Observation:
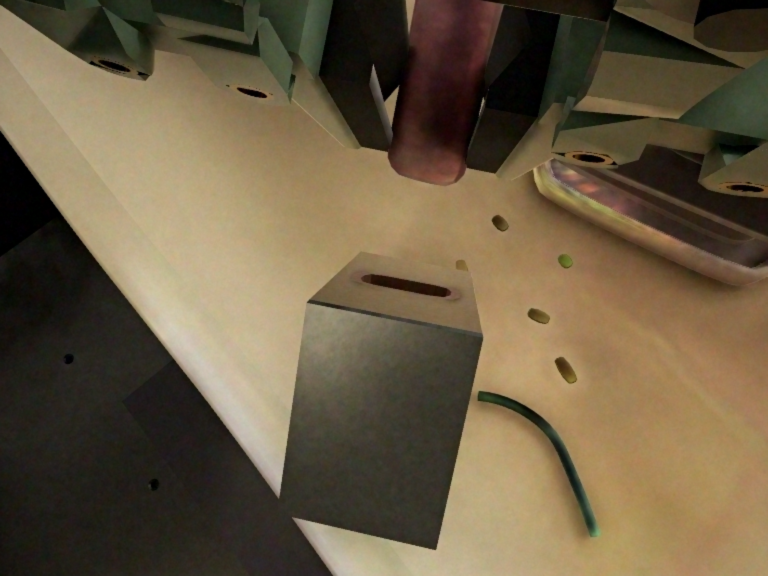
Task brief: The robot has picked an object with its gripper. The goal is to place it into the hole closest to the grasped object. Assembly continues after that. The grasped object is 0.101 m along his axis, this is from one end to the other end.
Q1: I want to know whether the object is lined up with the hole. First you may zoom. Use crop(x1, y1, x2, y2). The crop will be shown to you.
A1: crop(180, 0, 590, 410)
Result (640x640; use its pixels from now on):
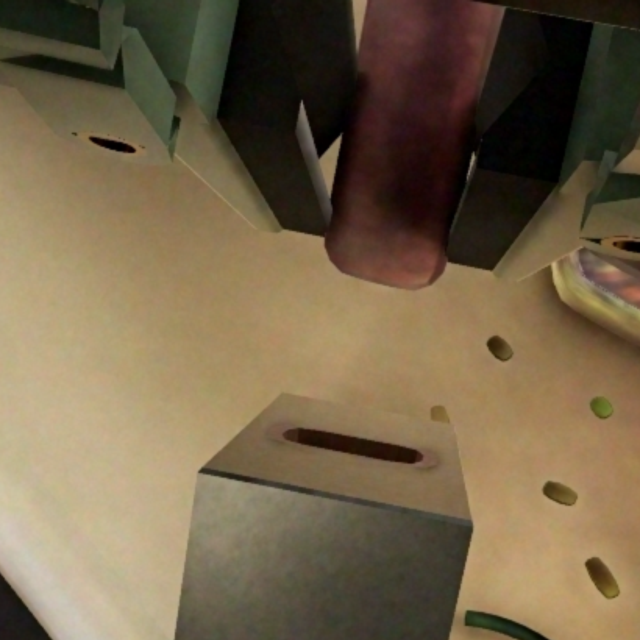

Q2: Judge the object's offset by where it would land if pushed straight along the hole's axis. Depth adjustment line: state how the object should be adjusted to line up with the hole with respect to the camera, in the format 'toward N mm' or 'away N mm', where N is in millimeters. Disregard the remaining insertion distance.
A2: toward 3 mm

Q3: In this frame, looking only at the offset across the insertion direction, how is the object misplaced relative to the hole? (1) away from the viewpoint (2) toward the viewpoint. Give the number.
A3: 1

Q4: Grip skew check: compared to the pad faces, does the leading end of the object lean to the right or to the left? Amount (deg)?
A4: 0.6° right

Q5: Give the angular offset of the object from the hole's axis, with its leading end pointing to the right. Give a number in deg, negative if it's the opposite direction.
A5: -0.7

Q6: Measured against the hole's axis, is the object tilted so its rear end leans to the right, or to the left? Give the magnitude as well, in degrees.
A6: 0.7° right

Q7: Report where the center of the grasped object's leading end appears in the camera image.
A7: (382, 284)

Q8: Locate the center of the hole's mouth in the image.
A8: (353, 445)

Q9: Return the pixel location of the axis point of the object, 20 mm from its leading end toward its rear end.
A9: (409, 143)

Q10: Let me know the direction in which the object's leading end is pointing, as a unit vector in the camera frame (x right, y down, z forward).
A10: [-0.18, 0.95, 0.24]

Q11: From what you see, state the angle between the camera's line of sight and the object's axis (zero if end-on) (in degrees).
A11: 87.6

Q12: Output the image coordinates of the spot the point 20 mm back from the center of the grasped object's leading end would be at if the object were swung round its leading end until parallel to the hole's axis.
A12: (408, 143)

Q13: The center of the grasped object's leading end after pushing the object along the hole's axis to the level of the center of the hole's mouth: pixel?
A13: (353, 441)
